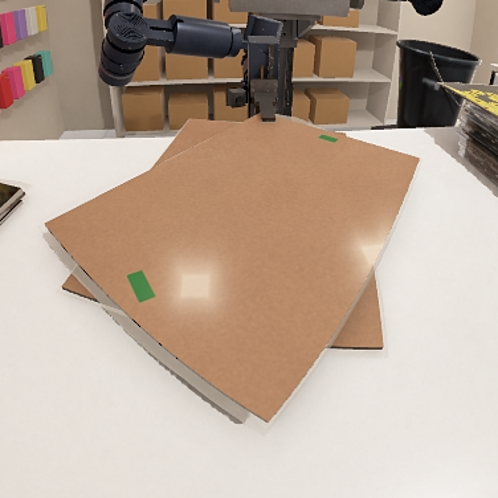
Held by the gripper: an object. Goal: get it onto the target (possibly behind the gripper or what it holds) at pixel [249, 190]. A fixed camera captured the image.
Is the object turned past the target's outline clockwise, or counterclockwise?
clockwise
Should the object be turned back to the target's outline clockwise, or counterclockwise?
counterclockwise
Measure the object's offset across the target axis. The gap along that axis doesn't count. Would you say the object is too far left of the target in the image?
No
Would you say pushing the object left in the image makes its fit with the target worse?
No
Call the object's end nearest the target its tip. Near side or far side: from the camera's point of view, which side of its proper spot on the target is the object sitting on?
Near side
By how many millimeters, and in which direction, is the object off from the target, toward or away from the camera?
20.2 mm toward the camera
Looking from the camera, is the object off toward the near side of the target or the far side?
Near side
